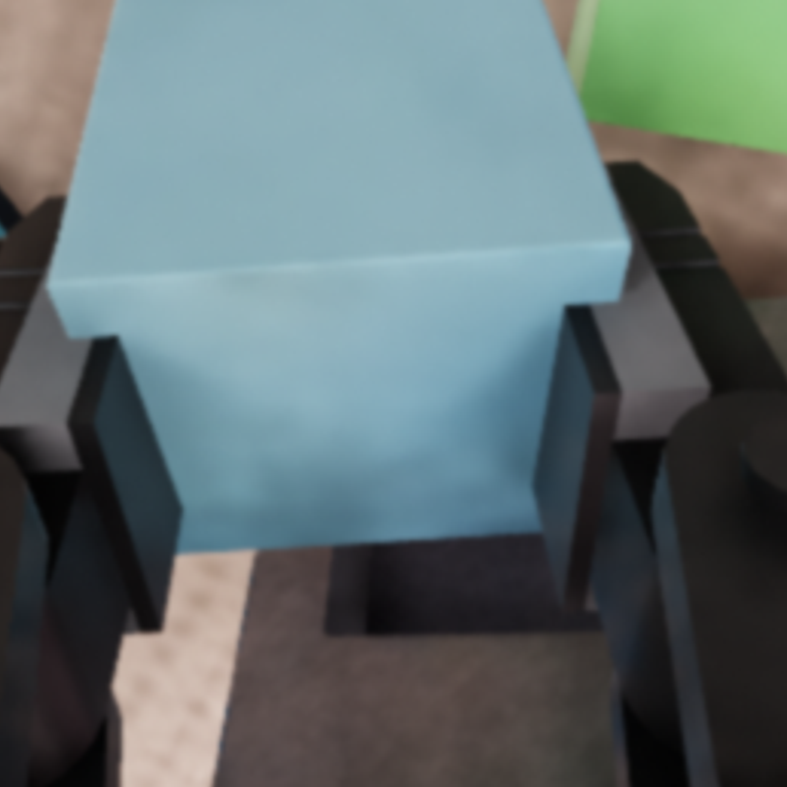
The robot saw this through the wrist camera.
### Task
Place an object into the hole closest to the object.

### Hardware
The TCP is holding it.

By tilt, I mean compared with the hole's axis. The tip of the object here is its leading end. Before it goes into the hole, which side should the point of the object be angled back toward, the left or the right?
It should be angled back toward the right.
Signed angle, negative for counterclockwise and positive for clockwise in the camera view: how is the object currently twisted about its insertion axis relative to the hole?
-6°
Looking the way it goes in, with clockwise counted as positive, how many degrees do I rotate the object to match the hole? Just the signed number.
+6
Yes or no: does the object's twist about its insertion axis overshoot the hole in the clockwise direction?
No
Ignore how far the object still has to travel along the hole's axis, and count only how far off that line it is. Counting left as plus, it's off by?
12.9 mm
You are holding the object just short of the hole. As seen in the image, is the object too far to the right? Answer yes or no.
No
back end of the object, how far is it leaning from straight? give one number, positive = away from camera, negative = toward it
-10°
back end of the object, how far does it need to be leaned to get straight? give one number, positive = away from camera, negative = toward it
+10°
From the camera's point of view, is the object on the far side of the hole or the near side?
The near side
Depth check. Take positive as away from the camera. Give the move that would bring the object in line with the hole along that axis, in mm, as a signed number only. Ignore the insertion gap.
+1.6
